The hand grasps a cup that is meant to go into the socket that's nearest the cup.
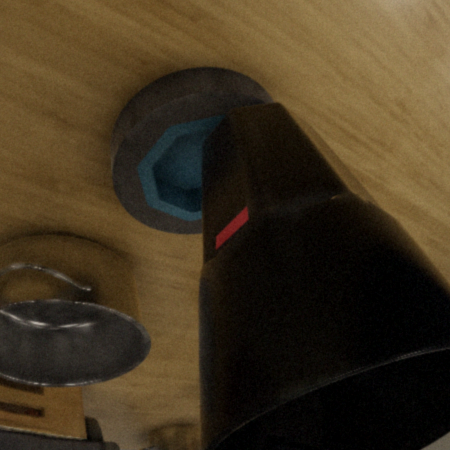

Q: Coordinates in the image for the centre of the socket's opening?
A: [206, 172]
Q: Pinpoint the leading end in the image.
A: [258, 154]
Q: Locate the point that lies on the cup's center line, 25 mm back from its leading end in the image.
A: [271, 186]
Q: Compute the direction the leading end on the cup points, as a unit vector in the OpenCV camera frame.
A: [-0.15, -0.53, 0.84]
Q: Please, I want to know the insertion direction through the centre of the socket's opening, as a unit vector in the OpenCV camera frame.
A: [-0.25, -0.64, 0.73]
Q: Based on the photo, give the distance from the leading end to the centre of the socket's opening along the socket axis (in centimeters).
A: 1.98
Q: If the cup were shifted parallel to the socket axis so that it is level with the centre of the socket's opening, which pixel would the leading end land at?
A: [246, 128]
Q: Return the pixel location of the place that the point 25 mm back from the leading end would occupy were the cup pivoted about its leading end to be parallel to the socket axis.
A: [276, 192]
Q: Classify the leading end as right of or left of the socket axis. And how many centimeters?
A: 2.62 cm right
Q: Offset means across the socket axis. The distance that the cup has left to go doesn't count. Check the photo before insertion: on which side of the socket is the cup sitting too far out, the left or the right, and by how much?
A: The right, 26.2 mm
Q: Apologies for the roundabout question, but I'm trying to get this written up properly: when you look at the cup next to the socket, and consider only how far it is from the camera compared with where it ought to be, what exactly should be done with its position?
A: Move it farther from the camera
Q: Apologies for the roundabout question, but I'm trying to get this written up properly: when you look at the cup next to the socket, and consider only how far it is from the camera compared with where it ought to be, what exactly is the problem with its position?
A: It's too close to the camera
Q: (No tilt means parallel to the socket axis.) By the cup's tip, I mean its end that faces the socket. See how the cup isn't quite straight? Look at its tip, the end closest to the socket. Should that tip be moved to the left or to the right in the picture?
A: Left
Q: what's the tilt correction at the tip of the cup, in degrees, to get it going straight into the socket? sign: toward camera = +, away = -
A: +10°
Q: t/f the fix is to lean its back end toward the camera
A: false
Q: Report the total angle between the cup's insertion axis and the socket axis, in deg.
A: 10
